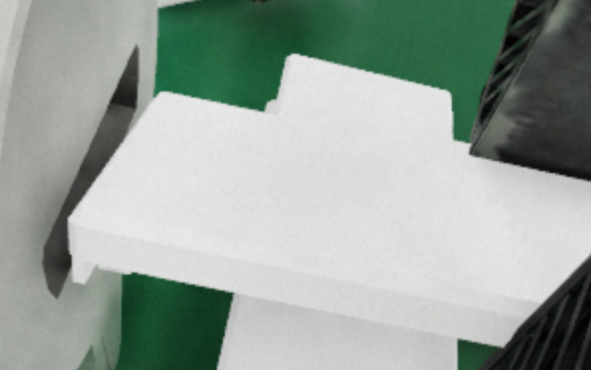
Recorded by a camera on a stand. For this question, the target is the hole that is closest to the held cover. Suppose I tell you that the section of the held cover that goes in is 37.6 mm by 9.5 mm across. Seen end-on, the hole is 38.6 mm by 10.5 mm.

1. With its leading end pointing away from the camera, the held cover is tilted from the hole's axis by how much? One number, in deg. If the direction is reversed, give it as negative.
1
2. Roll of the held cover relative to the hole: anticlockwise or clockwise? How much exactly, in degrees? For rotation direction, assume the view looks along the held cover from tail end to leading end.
18° clockwise
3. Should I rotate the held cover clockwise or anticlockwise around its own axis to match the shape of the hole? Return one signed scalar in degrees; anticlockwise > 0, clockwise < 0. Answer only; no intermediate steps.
18
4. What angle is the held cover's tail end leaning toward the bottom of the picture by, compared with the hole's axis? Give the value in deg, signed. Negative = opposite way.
-1
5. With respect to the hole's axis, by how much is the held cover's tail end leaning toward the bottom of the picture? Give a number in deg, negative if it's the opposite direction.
-1
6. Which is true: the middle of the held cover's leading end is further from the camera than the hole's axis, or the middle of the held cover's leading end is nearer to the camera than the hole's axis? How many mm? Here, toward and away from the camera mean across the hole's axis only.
0.7 mm nearer
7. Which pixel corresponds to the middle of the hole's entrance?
[98, 164]
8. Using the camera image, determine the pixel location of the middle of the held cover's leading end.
[117, 173]
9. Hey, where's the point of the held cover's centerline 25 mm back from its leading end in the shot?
[313, 213]
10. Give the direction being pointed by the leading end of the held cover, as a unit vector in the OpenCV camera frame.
[-0.98, -0.20, -0.02]
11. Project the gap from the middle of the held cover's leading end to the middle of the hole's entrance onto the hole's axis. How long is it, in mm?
2.7 mm
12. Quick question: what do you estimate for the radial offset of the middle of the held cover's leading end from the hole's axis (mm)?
0.9
